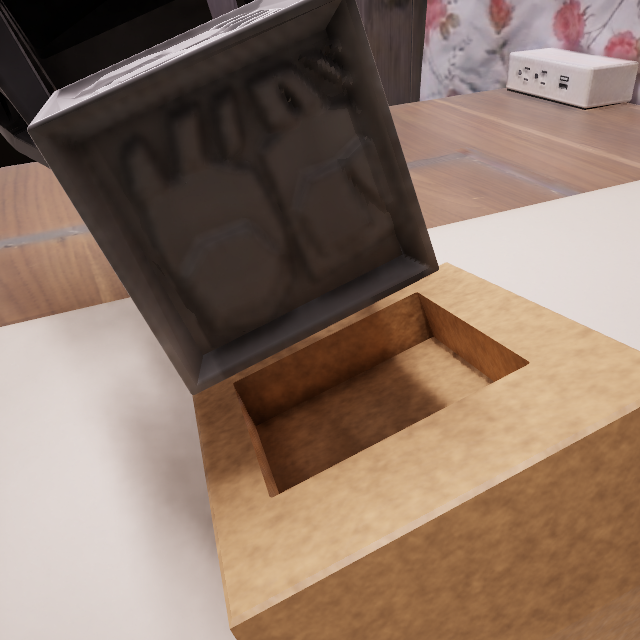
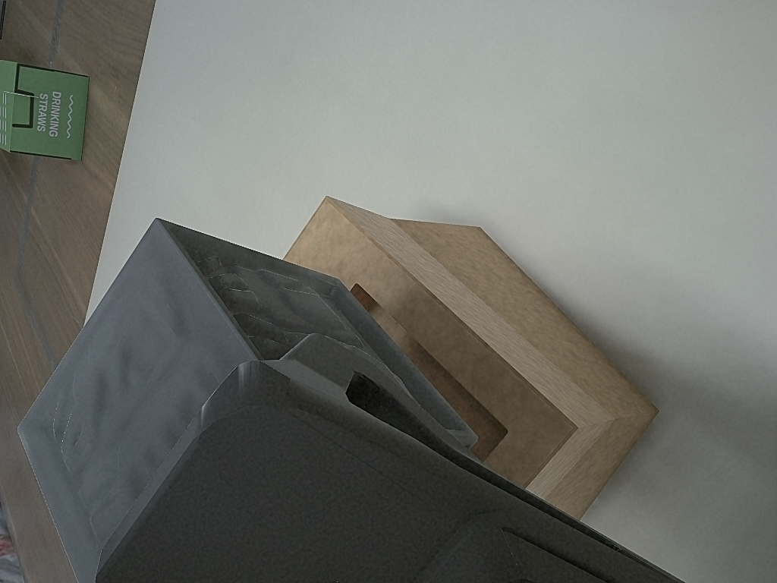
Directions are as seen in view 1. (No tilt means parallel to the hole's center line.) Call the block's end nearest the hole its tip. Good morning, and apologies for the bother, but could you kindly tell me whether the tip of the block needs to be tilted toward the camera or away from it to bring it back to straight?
Toward

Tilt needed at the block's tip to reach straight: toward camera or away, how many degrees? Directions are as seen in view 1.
Toward, 8°

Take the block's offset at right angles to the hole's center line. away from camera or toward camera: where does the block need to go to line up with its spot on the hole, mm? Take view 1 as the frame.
toward camera, 5 mm

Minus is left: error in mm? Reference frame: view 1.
-7 mm
